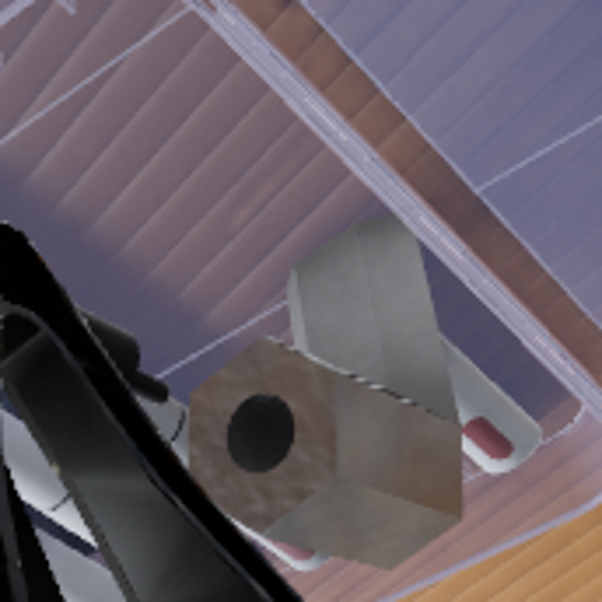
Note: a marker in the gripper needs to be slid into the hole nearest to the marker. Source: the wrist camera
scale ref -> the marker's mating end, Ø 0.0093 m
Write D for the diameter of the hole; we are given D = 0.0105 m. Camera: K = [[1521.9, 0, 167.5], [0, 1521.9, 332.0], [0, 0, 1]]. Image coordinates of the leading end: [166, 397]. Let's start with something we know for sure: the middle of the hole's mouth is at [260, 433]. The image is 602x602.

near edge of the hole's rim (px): [292, 444]
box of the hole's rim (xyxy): [227, 393, 294, 473]
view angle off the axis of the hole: 35 degrees
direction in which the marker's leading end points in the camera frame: [0.67, 0.34, 0.66]
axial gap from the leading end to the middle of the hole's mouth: 26.2 mm
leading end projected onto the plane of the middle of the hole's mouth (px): [286, 440]
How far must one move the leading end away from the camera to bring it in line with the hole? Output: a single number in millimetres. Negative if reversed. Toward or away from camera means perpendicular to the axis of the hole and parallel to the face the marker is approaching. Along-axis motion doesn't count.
4.2
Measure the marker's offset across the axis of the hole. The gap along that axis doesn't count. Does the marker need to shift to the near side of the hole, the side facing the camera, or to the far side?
far
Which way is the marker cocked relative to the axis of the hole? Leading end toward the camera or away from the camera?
toward
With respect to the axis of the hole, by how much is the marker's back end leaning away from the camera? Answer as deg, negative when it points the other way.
9
